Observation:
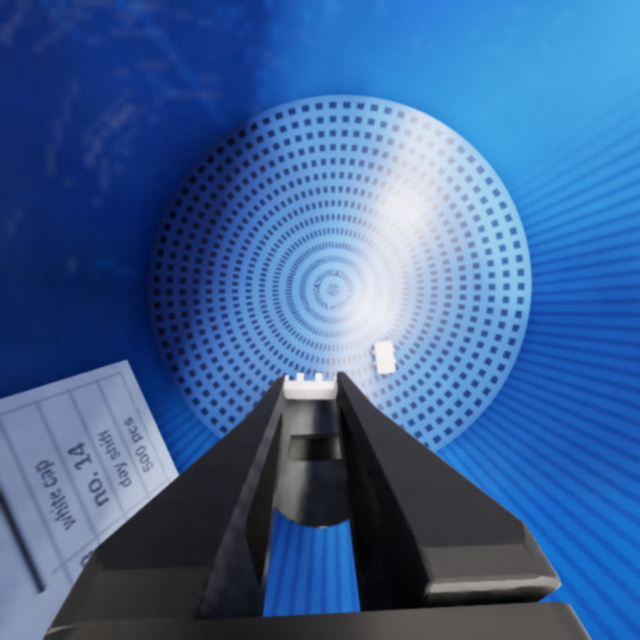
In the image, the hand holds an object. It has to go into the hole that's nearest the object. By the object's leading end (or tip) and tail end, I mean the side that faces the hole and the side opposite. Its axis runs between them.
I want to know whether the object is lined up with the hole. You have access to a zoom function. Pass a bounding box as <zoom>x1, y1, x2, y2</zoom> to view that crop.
<zoom>220, 300, 390, 470</zoom>
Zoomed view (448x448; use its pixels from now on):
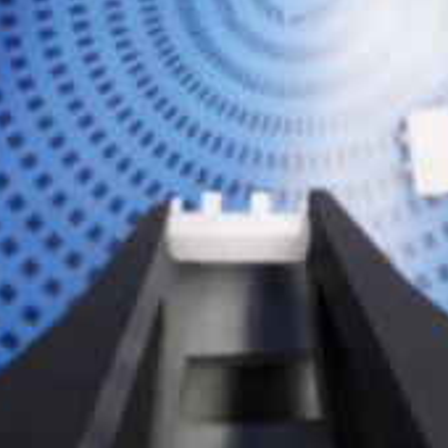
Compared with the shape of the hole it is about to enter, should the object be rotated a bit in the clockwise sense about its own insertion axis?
No
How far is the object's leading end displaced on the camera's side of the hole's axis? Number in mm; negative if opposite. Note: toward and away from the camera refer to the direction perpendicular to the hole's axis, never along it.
-20.4
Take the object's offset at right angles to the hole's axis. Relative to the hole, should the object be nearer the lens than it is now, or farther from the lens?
Nearer
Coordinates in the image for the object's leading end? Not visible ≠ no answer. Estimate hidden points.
(238, 246)
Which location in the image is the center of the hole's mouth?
(261, 386)
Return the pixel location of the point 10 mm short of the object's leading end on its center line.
(238, 224)
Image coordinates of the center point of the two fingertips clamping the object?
(239, 223)
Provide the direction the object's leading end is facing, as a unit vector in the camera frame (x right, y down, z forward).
[-0.03, 0.60, 0.80]
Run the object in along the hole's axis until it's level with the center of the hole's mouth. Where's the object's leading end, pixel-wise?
(237, 265)
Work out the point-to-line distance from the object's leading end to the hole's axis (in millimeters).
21.5
